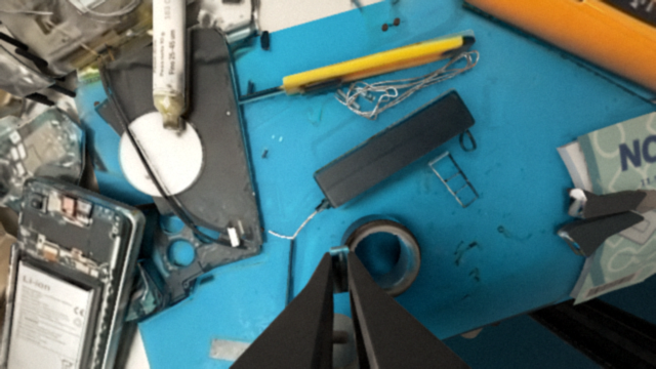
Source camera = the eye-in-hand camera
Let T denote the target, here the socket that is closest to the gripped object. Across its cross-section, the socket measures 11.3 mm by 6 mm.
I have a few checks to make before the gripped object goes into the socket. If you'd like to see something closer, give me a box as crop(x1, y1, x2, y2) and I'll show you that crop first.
crop(240, 199, 410, 369)
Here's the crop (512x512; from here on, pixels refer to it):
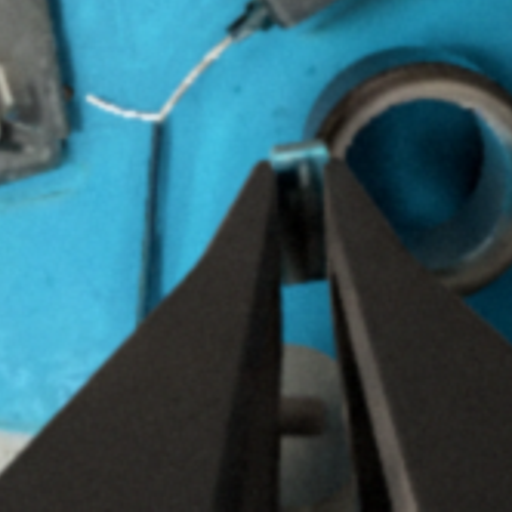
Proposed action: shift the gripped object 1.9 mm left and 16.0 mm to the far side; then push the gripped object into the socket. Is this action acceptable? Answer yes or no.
No. That move goes the wrong way. Tilt the gripped object's rear end 4° right, pivoting on its leading end. Twist it 7° clockwise, as seen from its rear end. Move the gripped object 1.9 mm left and 16.0 mm to the near side. Then guide it straight in.
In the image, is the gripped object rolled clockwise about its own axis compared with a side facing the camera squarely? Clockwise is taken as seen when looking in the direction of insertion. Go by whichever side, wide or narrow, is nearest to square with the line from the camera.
No
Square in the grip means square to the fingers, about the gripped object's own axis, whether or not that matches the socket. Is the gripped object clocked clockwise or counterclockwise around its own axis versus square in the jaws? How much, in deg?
7° counterclockwise
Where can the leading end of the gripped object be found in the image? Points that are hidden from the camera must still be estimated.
x=305, y=276
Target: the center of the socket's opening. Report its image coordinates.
x=289, y=416
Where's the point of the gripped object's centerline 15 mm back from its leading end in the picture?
x=302, y=213
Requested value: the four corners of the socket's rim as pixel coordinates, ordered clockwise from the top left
x=255, y=397, x=322, y=397, x=325, y=436, x=255, y=435
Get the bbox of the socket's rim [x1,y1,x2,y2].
[255, 397, 325, 436]
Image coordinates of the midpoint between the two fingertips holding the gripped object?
x=299, y=187
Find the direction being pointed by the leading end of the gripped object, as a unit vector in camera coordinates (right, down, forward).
[0.06, 0.91, 0.41]
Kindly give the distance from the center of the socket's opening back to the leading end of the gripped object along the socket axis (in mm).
13.3
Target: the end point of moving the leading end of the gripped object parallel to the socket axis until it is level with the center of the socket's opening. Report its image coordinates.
x=303, y=327
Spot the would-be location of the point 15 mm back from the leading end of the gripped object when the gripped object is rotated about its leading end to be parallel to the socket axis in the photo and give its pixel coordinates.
x=307, y=212
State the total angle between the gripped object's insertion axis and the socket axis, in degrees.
4
